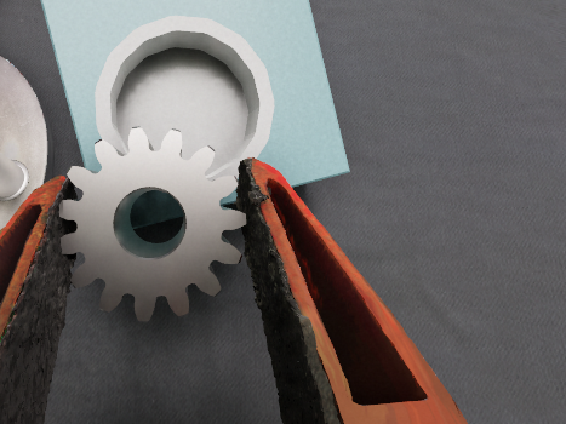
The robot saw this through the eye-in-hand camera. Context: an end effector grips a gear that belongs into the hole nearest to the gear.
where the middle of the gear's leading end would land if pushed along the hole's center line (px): (157, 213)
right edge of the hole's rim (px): (259, 106)
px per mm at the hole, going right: 3.3
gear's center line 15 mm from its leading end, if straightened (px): (156, 223)
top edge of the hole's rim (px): (185, 30)
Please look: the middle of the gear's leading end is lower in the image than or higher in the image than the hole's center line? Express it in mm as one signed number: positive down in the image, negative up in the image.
32.5
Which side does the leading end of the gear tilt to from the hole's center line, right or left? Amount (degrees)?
right, 3.1°
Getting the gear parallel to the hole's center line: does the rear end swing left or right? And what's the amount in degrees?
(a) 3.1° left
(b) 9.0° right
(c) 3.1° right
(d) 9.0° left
c
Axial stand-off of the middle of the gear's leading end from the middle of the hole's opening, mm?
Unclear when looking along the axis: roughly 3 to 16 mm. A side view would help.
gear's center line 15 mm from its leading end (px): (153, 220)
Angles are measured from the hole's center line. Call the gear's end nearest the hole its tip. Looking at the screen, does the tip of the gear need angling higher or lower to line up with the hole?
Higher
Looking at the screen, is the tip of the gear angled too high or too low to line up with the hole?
Too low
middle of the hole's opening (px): (185, 106)
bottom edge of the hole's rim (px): (185, 181)
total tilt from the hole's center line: 4.5°
